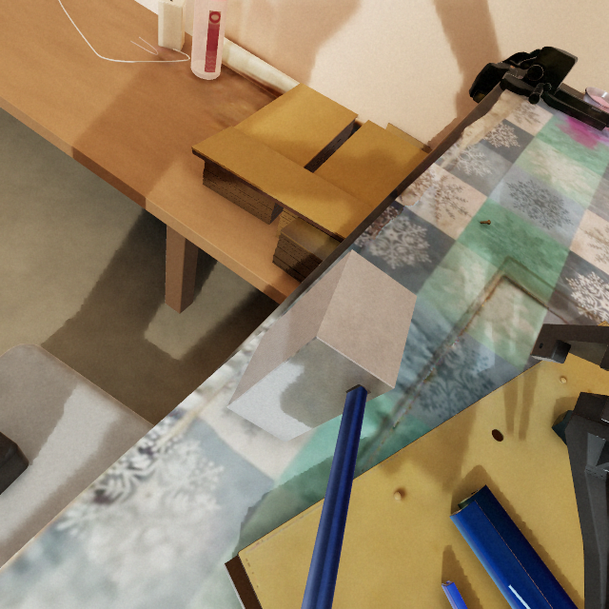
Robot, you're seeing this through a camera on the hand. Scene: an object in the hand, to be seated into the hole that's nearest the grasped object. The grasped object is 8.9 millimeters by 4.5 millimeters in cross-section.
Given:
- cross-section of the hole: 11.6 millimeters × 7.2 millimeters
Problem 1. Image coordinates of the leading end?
[357, 392]
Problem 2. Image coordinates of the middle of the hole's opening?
[358, 391]
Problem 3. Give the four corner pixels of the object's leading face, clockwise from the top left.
[346, 392], [361, 385], [368, 391], [353, 399]
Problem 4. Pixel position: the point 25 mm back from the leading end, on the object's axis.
[348, 439]
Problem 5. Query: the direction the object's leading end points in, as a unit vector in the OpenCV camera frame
[0.23, -0.58, 0.78]
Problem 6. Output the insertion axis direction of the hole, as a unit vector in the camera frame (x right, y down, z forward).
[0.33, -0.71, 0.63]
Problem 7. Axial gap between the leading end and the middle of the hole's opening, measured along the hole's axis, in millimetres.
3 mm
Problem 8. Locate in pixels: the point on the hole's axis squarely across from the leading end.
[356, 397]
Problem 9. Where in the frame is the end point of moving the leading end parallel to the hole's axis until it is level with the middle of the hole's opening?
[359, 386]
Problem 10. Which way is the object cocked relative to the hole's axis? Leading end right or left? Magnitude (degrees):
5° left
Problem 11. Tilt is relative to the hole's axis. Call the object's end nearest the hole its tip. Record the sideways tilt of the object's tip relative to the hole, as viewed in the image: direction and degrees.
Left, 5°
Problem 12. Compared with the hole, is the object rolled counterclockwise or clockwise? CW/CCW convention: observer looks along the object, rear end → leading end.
clockwise
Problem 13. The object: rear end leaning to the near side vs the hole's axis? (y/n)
yes
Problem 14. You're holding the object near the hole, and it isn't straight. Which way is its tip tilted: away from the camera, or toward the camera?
away
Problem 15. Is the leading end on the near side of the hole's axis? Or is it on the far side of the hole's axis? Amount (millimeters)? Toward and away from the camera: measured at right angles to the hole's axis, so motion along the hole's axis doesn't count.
4 mm to the near side
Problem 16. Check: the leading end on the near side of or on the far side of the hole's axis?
near side
